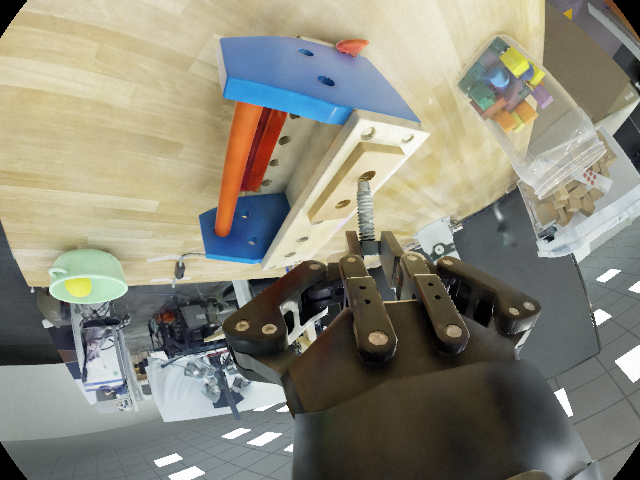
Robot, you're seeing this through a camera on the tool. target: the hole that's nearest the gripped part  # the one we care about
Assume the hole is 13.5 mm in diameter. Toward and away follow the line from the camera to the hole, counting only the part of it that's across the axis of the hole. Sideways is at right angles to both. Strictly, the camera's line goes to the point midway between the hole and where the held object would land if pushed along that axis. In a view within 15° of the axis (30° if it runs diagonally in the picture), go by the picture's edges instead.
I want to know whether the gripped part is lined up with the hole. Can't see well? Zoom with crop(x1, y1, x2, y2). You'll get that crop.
crop(310, 140, 410, 240)
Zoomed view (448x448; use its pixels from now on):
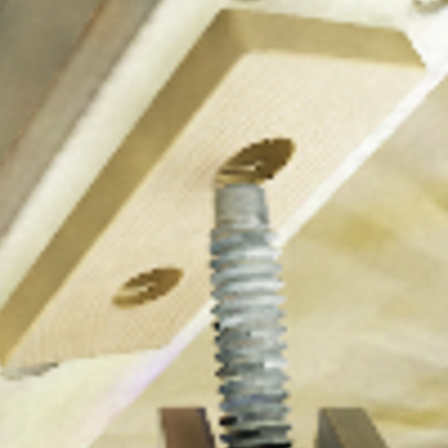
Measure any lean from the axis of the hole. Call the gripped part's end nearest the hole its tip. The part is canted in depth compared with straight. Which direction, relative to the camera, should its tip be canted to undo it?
Away from the camera
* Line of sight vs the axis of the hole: 63 degrees
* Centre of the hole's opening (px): (257, 164)
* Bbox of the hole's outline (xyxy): [218, 137, 296, 189]
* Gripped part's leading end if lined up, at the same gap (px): (267, 182)
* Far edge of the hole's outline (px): (265, 180)
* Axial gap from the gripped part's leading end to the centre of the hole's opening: 3.8 mm
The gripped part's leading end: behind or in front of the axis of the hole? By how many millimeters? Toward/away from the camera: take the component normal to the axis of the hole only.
2.4 mm in front
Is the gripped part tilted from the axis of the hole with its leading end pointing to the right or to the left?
Right
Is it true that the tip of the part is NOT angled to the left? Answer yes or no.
yes
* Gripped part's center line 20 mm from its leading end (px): (248, 314)
